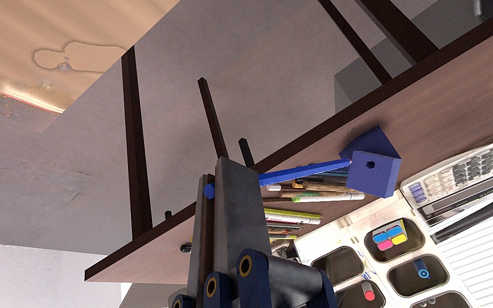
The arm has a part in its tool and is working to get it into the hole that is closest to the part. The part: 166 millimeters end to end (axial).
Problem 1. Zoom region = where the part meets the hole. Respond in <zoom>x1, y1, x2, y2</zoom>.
<zoom>300, 110, 400, 210</zoom>
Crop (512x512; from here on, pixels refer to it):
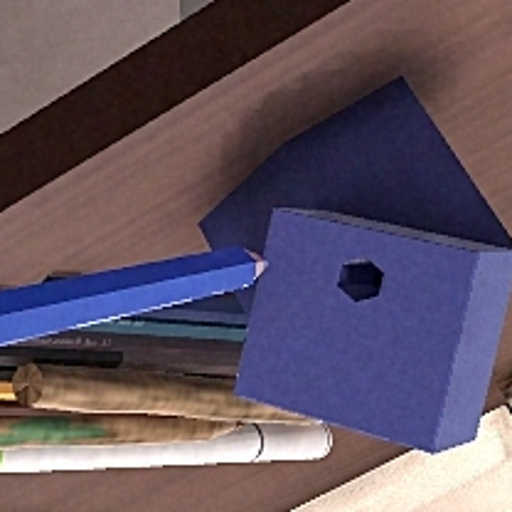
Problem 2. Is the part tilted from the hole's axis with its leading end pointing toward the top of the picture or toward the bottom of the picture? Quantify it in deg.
Up, 4 deg
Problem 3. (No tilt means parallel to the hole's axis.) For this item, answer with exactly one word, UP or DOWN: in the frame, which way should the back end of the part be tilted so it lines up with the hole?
UP
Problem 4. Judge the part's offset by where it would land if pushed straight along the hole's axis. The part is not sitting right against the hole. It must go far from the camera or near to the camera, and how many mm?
Near to the camera, by 5 mm.
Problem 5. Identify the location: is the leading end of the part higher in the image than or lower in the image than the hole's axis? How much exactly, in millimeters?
Higher, 4 mm
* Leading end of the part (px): (265, 262)
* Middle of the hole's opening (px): (360, 279)
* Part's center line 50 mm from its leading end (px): (130, 290)
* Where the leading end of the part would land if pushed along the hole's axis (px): (331, 260)
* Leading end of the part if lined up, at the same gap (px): (296, 282)
